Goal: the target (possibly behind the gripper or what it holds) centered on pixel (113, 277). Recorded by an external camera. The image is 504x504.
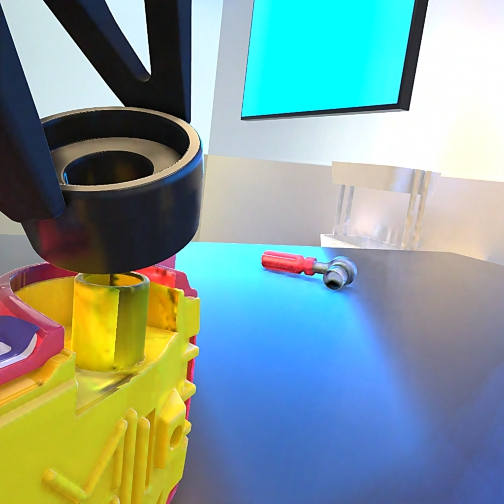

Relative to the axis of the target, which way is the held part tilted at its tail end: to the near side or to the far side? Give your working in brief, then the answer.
If it were straight, the held part would be seen about 82° from end-on
It's seen about 56° from end-on
Its tail end leans 82 - 56 = 26° to the near side, so its lower end points to the far side
Final answer: near side
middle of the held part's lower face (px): (117, 221)
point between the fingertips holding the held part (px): (116, 167)
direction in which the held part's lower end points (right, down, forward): [-0.05, 0.78, 0.62]
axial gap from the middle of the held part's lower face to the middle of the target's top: 16.0 mm
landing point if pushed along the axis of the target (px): (113, 278)
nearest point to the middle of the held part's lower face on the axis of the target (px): (116, 220)
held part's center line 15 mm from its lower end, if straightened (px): (121, 165)
